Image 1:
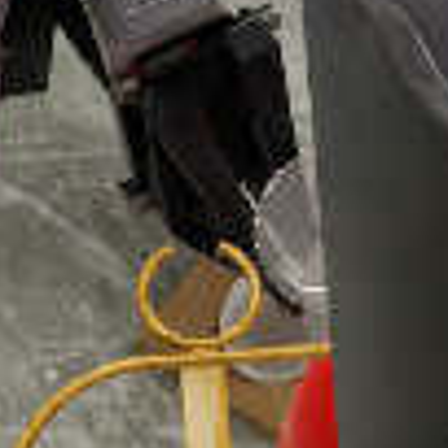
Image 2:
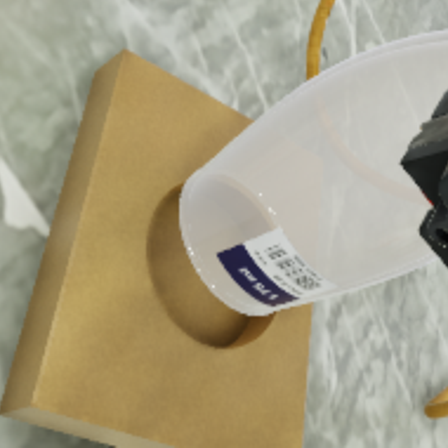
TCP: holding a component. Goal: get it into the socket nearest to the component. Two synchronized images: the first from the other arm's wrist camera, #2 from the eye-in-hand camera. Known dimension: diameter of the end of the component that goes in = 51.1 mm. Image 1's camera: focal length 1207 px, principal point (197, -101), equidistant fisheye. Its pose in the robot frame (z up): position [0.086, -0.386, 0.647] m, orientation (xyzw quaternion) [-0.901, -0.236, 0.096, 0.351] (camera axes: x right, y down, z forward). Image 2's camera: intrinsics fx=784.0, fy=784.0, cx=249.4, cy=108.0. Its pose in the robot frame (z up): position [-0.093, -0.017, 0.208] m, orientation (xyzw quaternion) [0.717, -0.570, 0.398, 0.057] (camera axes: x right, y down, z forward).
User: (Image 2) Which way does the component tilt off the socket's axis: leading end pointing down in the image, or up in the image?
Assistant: down

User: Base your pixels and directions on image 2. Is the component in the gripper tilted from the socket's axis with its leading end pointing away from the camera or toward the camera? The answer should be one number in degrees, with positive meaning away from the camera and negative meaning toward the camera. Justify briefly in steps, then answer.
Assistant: If it were straight, the component would be seen about 42° from end-on
It's seen about 54° from end-on
Its rear end leans 54 - 42 = 12° away from the camera, so its leading end points toward the camera
Answer: -12

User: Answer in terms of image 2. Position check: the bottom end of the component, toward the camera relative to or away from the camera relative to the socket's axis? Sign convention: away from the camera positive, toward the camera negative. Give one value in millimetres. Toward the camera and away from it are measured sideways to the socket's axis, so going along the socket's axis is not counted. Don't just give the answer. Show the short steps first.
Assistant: Image 2: leading end at (235, 239), socket at (218, 260)
Image 1: leading end at (267, 338), socket at (259, 338)
Let g be the gap along the axis, d the offset away from image 2's camera, and s the offset downward in image 2
s ≈ -3.9 mm
In image 2 it looks 7.2 mm out along the axis: 0.65 g + 0.76 d + 0.01 s = 7.2
In image 1 it looks 0.3 mm out along the axis: 0.37 g - 0.92 d - 0.14 s = 0.3
Solving: g = 7.4 mm, d = 3.2 mm
Answer: 3.2
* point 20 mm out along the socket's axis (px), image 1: (260, 325)
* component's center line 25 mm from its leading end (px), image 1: (273, 330)
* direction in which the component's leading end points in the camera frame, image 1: [-0.08, 0.52, 0.85]
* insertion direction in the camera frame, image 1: [0.01, 0.68, 0.74]
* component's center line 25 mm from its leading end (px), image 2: (296, 206)
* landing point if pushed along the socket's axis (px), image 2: (221, 245)
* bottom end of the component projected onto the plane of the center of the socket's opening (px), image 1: (266, 343)
